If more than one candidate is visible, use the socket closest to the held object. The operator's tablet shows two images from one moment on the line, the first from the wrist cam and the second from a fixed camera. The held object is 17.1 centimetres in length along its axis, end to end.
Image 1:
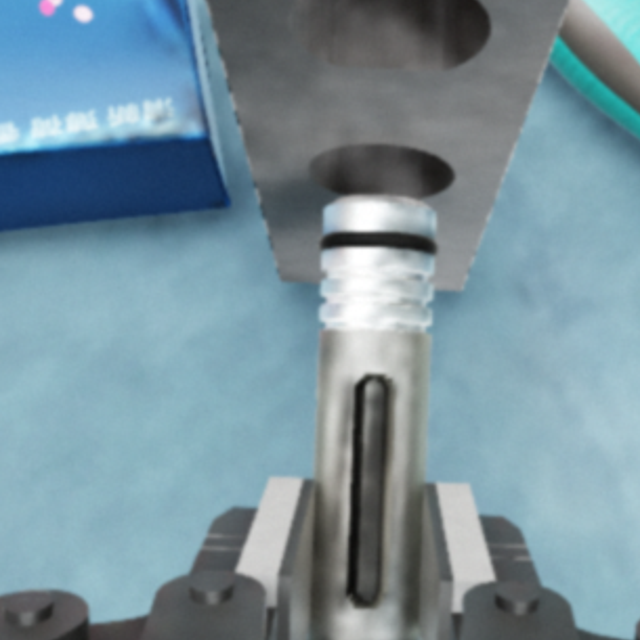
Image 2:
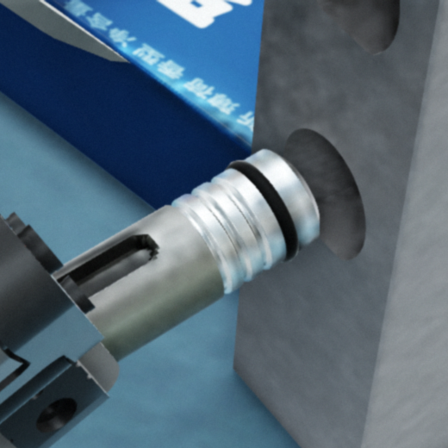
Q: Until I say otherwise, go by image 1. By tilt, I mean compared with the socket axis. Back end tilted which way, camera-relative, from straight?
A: Away from the camera.

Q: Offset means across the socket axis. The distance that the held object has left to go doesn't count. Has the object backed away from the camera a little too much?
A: No

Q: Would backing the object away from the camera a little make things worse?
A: No
